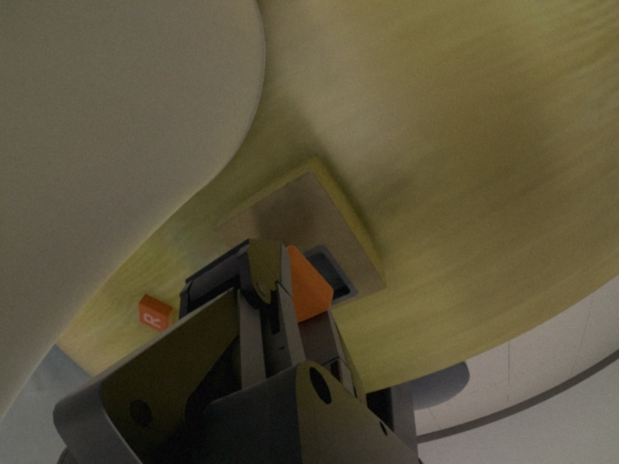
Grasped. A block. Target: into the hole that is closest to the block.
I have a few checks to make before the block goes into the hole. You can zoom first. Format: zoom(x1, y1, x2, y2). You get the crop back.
zoom(180, 130, 380, 330)
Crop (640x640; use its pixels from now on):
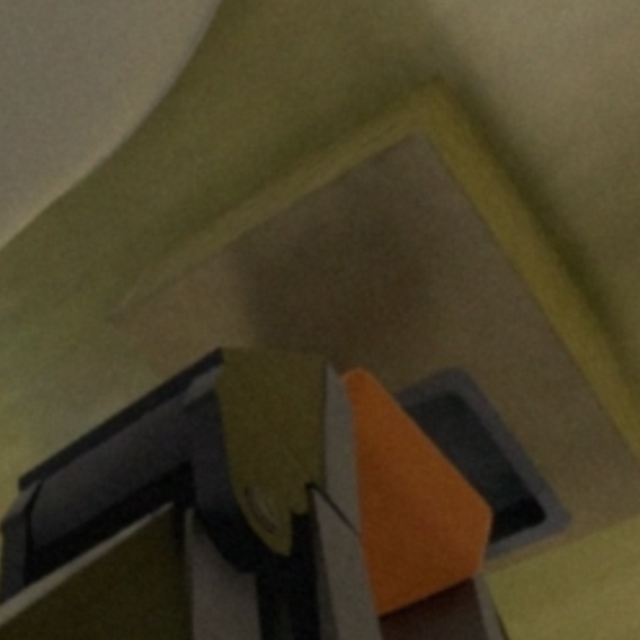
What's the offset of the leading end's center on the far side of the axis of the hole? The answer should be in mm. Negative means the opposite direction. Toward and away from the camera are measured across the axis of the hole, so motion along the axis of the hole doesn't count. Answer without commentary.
-17
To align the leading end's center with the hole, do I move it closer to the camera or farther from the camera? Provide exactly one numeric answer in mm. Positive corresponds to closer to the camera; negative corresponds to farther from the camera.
-17
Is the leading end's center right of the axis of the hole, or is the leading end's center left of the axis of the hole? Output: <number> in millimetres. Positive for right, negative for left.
-11
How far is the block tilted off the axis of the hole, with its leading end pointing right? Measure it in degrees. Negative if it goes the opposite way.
5.7
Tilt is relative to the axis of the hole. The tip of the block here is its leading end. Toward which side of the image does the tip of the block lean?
Right
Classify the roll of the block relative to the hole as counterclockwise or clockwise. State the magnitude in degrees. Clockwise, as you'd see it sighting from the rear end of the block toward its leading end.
counterclockwise, 6.8°
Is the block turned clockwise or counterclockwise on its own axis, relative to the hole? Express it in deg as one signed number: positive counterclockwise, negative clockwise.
6.8
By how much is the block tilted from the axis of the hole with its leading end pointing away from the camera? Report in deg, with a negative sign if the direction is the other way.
0.5
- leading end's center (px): [354, 481]
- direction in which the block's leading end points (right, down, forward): [0.20, -0.47, 0.86]
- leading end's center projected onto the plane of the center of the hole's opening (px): [373, 404]
